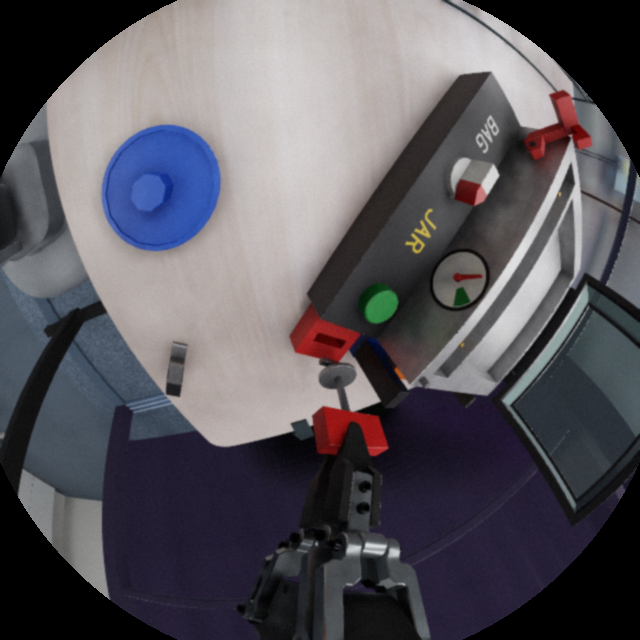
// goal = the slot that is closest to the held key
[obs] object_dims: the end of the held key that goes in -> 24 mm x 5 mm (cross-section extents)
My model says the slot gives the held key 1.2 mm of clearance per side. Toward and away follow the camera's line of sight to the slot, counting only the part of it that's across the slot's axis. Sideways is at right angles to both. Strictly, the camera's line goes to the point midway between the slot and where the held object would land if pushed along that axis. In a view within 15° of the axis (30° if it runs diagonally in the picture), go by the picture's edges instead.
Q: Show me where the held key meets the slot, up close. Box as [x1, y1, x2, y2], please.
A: [270, 300, 420, 450]
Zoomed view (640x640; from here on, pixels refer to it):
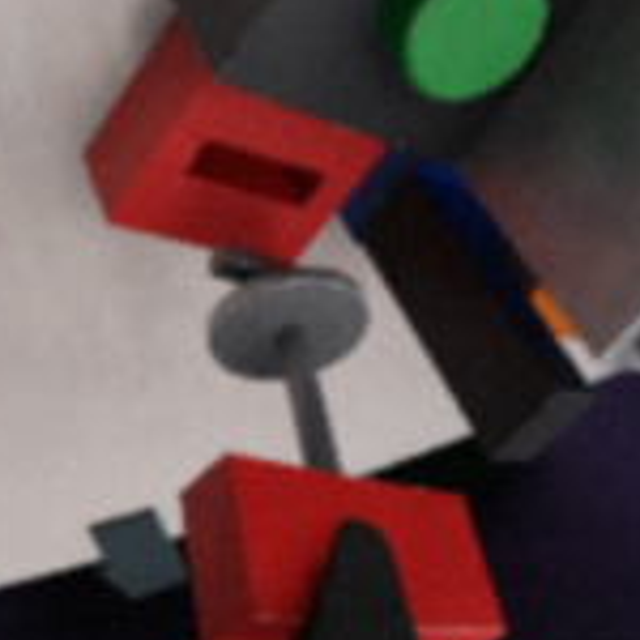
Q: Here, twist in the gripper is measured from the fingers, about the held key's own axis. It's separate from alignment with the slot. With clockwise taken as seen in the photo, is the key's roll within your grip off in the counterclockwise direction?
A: No
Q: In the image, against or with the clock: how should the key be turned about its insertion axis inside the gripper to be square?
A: against the clock
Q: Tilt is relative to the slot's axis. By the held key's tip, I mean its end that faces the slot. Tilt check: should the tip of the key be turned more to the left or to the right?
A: left
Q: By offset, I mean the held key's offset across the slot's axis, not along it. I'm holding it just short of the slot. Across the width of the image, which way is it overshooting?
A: To the left.
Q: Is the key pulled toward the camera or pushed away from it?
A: pushed
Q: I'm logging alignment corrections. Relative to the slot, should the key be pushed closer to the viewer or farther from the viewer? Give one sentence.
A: It should be pushed closer to the viewer.
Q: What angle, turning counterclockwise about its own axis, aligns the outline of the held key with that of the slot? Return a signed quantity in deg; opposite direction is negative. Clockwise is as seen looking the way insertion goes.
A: -1
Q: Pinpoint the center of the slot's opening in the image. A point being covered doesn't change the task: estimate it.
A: [258, 176]
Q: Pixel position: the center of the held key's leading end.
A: [273, 263]
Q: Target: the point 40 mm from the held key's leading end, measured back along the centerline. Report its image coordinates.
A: [323, 469]
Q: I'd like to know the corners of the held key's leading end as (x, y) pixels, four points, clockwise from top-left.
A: [222, 235], [335, 273], [319, 289], [207, 252]
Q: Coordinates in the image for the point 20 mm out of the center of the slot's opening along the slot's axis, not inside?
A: [301, 256]
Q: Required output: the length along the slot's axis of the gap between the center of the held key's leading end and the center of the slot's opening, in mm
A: 14.7 mm
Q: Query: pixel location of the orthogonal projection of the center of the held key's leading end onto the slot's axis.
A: [289, 233]
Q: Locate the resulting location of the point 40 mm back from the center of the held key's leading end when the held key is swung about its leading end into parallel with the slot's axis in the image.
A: [370, 455]
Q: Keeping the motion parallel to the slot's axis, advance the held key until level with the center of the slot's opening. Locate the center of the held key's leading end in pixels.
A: [243, 205]
